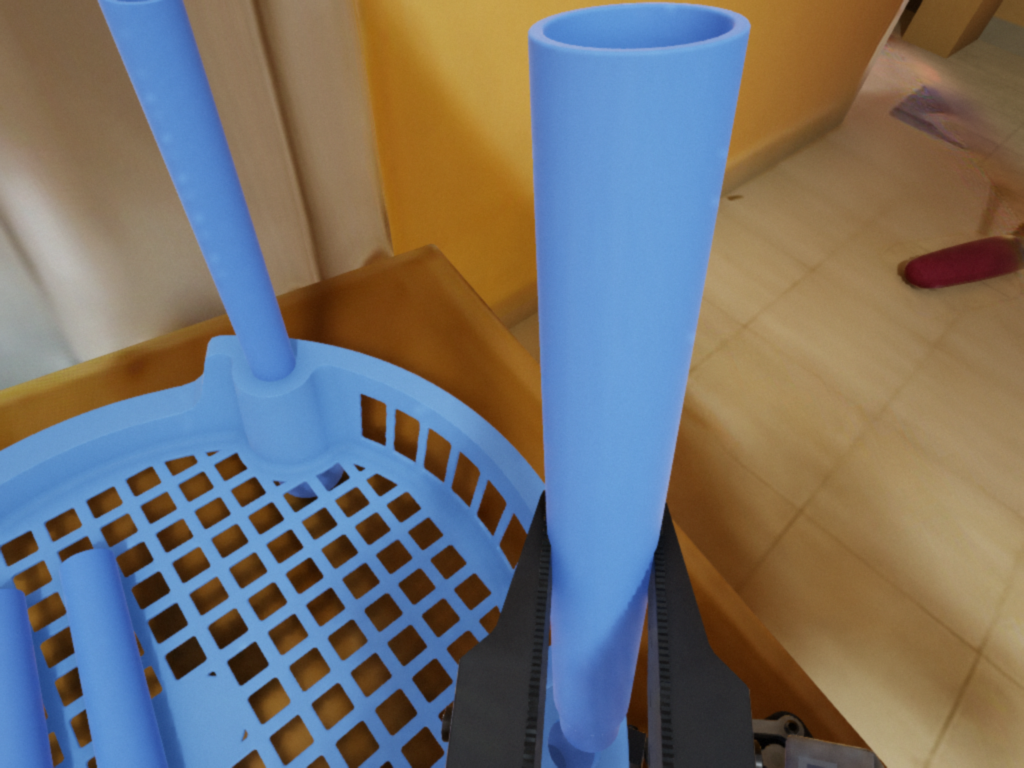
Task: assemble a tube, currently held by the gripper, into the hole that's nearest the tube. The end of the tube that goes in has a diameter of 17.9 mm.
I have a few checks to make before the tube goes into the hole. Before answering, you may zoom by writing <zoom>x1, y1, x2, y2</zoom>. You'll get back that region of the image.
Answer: <zoom>510, 588, 690, 768</zoom>
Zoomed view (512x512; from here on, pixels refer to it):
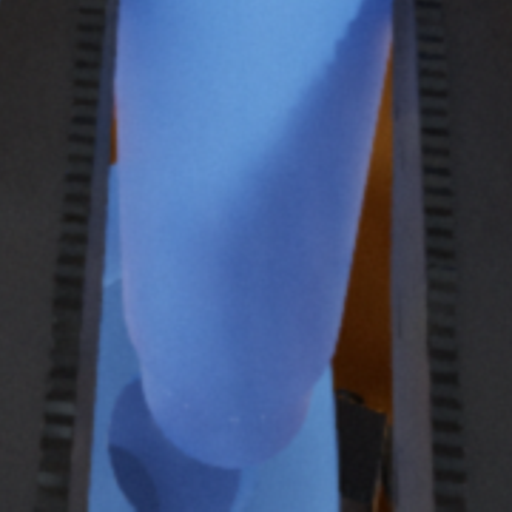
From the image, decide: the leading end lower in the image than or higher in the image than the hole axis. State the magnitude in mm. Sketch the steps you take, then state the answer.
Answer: Leading end at (225, 376), hole at (184, 443)
Gap along the axis ≈ 33.6 mm
Pushed straight in, it lands at (174, 422)
Its miss has a component of 20.9 px up in the image
Scale that way ≈ 9.52 px/mm
Offset = 20.9 / 9.52 = 2.2 mm
Answer: Higher, 2.2 mm
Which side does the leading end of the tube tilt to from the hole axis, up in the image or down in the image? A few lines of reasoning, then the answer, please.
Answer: Leading end at (225, 376)
50 mm back along its center line: (240, 164)
If it were straight, that would be at (338, 276)
The difference has a component of 114.8 px up in the image
At about 12.76 px/mm, that's 114.8 / 12.76 = 9.0 mm
Its rear end leans asin(9.0 / 50) = 10° that way, so its leading end points down in the image
Answer: Down
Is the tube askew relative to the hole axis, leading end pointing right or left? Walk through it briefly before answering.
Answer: Leading end at (225, 376)
50 mm back along its center line: (240, 164)
If it were straight, that would be at (338, 276)
The difference has a component of 83.7 px left
At about 11.6 px/mm, that's 83.7 / 11.6 = 7.2 mm
Its rear end leans asin(7.2 / 50) = 8° that way, so its leading end points right
Answer: Right
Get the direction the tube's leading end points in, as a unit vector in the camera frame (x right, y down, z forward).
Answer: [0.06, 0.74, 0.67]
